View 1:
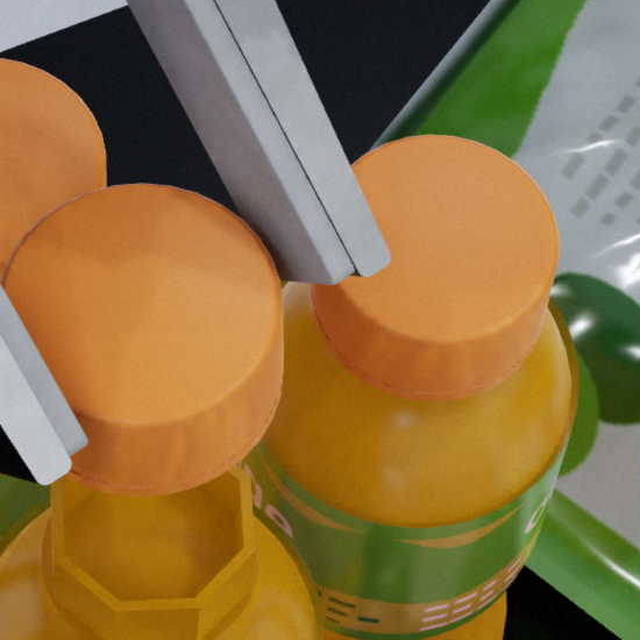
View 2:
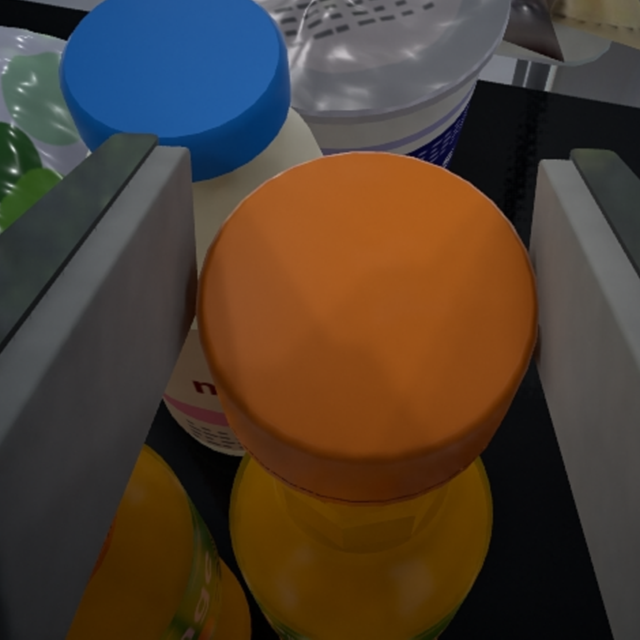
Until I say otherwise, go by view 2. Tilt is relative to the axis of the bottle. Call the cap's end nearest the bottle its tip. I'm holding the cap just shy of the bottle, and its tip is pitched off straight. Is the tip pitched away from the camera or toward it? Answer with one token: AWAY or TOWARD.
AWAY
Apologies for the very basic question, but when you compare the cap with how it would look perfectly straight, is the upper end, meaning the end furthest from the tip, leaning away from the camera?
No
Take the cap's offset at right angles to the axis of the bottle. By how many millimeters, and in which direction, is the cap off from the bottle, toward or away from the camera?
3.2 mm toward the camera
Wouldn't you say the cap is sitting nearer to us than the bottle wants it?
Yes
